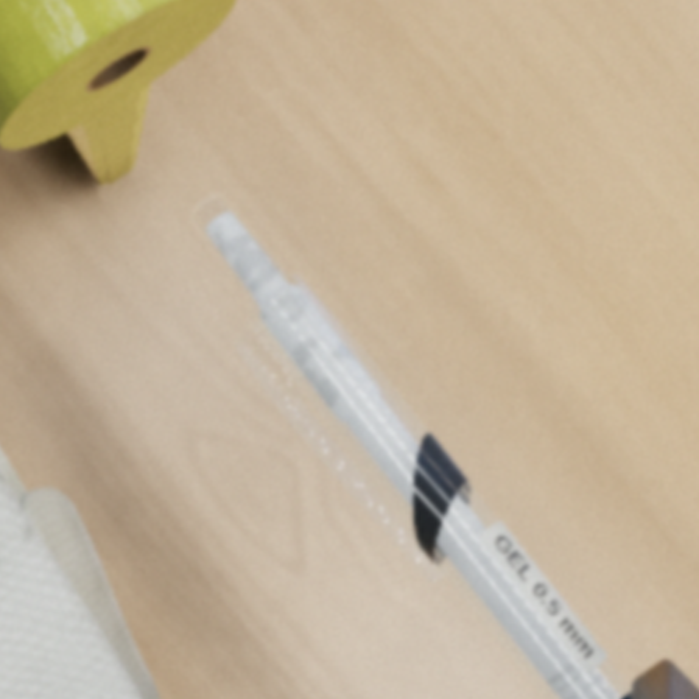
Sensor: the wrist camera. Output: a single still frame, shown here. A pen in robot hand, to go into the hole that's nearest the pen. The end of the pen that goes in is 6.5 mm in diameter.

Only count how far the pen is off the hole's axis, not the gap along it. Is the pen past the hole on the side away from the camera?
Yes
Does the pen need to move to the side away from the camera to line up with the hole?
No
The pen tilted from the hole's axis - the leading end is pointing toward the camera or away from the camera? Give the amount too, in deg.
12° away
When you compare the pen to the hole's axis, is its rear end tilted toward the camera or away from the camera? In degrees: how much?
12° toward
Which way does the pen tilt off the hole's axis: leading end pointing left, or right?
left
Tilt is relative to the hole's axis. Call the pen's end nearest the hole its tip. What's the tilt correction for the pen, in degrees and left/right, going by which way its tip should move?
4° right
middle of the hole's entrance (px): (118, 69)
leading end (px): (205, 204)
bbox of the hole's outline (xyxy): [89, 49, 147, 88]
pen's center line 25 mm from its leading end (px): (316, 349)
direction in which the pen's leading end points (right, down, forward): [-0.62, -0.78, 0.05]
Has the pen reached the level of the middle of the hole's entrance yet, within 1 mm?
no
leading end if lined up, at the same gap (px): (203, 202)
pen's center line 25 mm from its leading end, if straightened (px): (306, 360)
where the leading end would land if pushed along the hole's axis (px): (120, 72)
